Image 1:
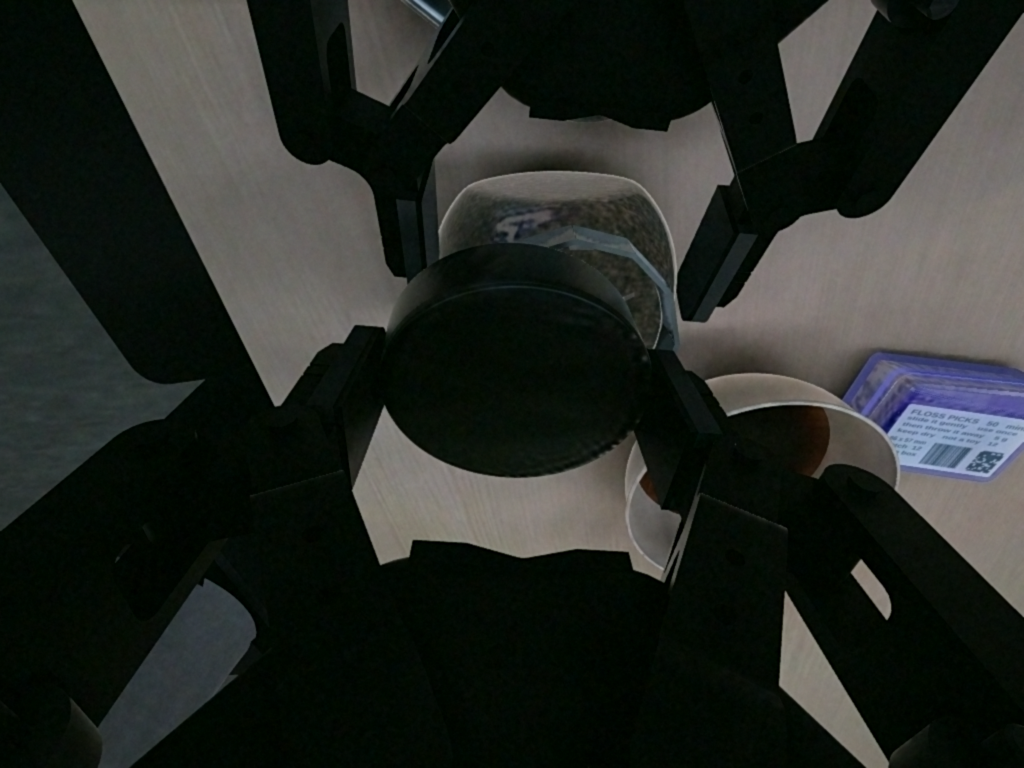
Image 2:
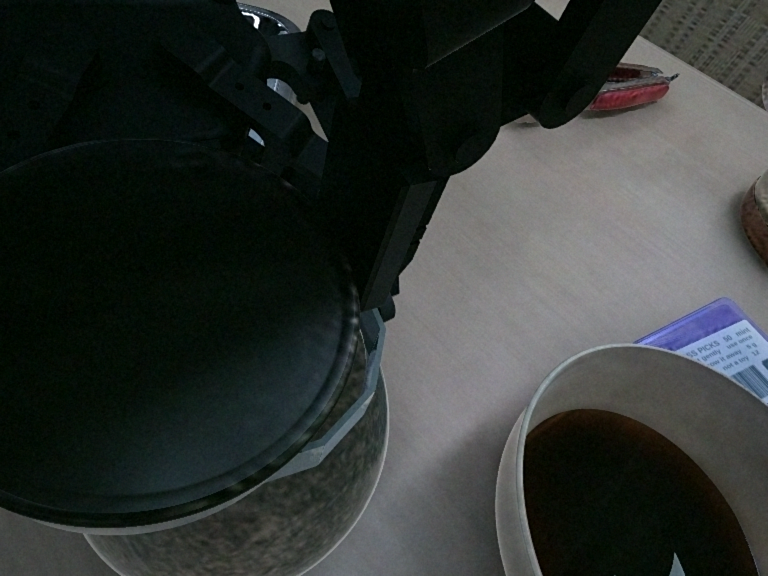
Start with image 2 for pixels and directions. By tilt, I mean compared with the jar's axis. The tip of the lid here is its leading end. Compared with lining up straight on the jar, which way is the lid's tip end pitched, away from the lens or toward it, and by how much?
Away from the lens, 9.3°
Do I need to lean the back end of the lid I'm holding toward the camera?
No.
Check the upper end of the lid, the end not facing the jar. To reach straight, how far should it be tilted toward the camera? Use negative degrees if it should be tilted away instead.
-9.3°
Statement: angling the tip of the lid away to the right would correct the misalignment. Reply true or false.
true
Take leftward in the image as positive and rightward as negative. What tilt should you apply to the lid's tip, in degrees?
-3.0°
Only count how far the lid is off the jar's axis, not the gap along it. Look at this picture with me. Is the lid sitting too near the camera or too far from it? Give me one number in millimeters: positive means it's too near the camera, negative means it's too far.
+3.9 mm
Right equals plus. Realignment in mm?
17.0 mm
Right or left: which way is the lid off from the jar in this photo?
It's off to the left.
